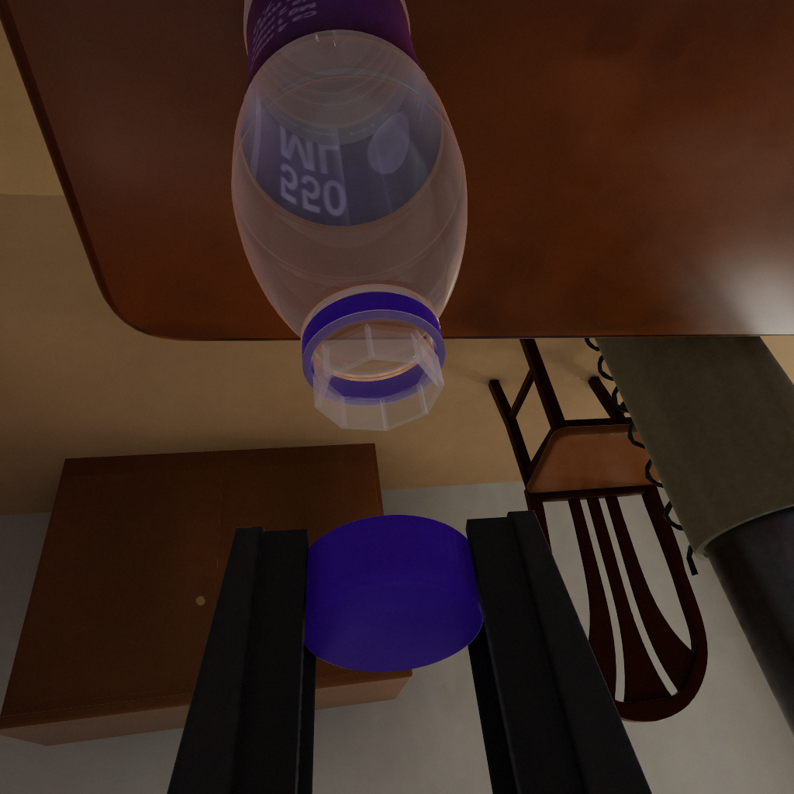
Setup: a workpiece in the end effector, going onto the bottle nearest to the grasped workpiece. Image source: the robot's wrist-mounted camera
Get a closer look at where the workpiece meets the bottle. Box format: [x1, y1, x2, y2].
[160, 320, 560, 720]
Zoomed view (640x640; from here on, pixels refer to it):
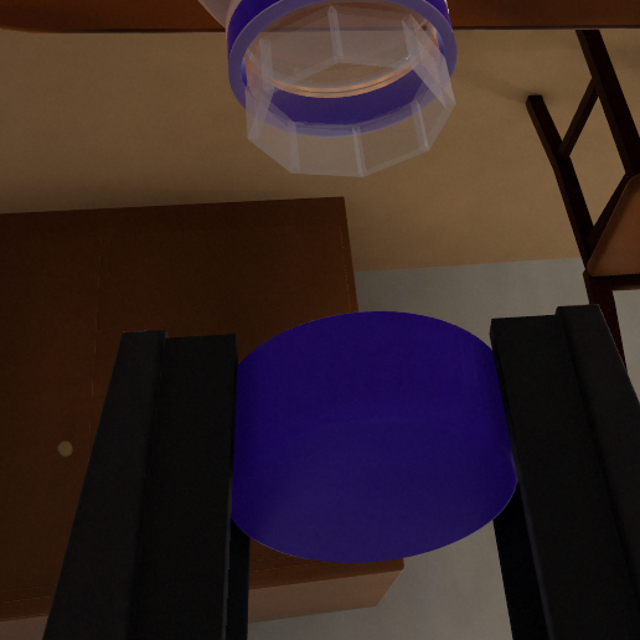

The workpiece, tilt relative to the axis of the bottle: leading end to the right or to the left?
right

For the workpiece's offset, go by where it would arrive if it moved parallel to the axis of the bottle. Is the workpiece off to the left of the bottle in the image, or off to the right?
It's off to the left.

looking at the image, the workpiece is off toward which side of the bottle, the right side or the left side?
the left side

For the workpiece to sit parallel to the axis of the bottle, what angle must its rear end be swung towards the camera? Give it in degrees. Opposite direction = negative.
-15

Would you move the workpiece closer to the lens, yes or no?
Yes

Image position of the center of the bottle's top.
(351, 121)

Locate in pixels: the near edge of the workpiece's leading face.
(354, 310)

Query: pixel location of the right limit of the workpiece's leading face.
(505, 384)

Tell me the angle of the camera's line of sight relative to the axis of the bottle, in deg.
54 degrees

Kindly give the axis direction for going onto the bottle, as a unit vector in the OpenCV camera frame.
[-0.13, -0.80, 0.58]

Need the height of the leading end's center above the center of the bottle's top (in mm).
33.6 mm

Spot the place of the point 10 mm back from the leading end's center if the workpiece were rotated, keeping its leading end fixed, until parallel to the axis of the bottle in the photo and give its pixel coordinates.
(377, 490)

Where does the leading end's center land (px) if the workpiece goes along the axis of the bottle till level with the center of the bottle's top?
(335, 160)

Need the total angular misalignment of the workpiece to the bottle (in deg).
15 degrees
